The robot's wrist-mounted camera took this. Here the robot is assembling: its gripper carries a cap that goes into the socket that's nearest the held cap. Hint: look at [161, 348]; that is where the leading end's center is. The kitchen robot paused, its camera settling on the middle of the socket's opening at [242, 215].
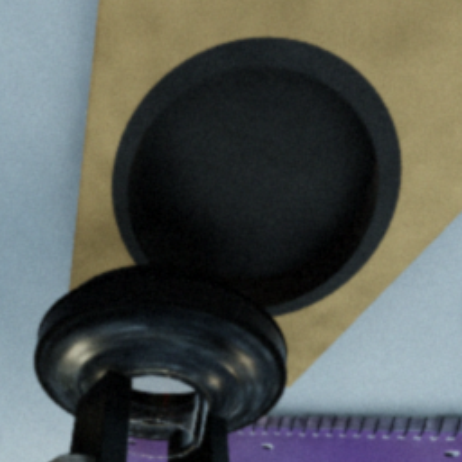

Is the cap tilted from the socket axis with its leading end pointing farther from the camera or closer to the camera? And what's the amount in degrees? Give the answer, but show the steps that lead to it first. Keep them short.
If it were straight, the cap would be seen about 49° from end-on
It's seen about 52° from end-on
Its back end leans 52 - 49 = 3° farther from the camera, so its leading end points closer to the camera
Final answer: Closer, 3°

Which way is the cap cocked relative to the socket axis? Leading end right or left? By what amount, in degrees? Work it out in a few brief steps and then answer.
Leading end at [161, 348]
30 mm back along its center line: [153, 429]
If it were straight, that would be at [137, 423]
The difference has a component of 17.2 px right
At about 3.4 px/mm, that's 17.2 / 3.4 = 5.1 mm
Its back end leans asin(5.1 / 30) = 10° that way, so its leading end points left
Final answer: Left, 10°

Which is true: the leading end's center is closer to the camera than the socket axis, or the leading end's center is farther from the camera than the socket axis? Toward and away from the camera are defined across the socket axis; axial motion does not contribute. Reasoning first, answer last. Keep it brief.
Leading end at [161, 348], socket at [242, 215]
Gap along the axis ≈ 42.7 mm
Pushed straight in, it lands at [186, 266]
Its miss has a component of 62.7 px farther from the camera
Scale that way ≈ 2.56 px/mm
Offset = 62.7 / 2.56 = 24.5 mm
Final answer: Farther
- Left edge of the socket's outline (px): [127, 187]
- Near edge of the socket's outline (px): [290, 69]
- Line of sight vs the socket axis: 31°
